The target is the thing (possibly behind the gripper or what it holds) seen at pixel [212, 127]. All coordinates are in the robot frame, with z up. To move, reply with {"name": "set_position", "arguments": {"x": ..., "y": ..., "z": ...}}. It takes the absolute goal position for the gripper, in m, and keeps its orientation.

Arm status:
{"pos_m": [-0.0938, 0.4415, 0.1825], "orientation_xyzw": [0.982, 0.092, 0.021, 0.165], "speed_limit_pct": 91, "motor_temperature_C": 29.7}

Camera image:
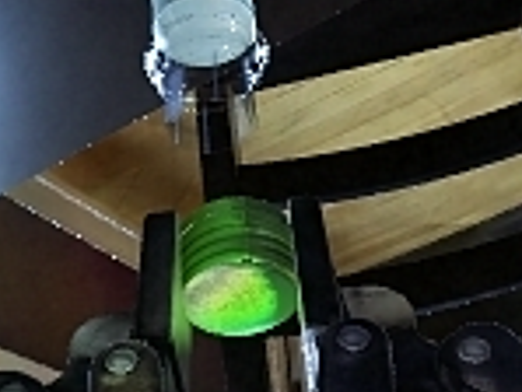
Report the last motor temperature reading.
29.7 C
